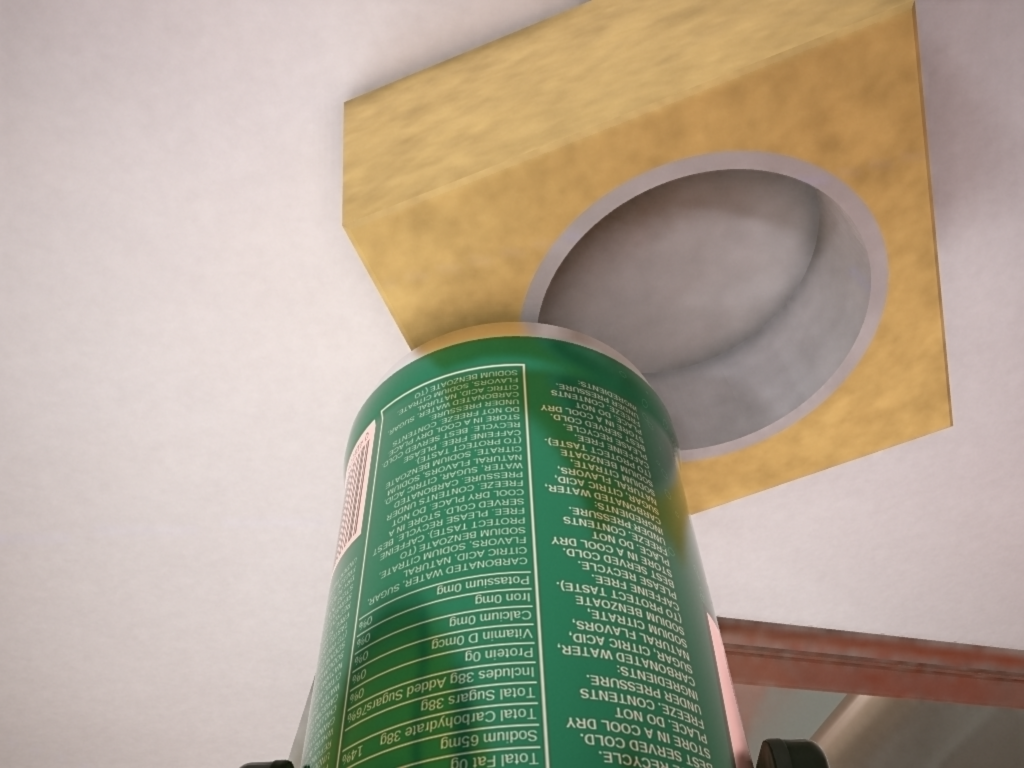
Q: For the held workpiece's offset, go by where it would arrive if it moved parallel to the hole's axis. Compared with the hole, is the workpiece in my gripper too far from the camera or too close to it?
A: It's too far from the camera.

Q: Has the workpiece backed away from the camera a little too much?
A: Yes

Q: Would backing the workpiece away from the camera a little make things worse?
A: Yes

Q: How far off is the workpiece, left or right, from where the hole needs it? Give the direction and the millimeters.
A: 36 mm left

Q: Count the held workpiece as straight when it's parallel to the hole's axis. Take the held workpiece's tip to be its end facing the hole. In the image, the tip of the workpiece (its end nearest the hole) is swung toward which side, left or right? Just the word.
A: right
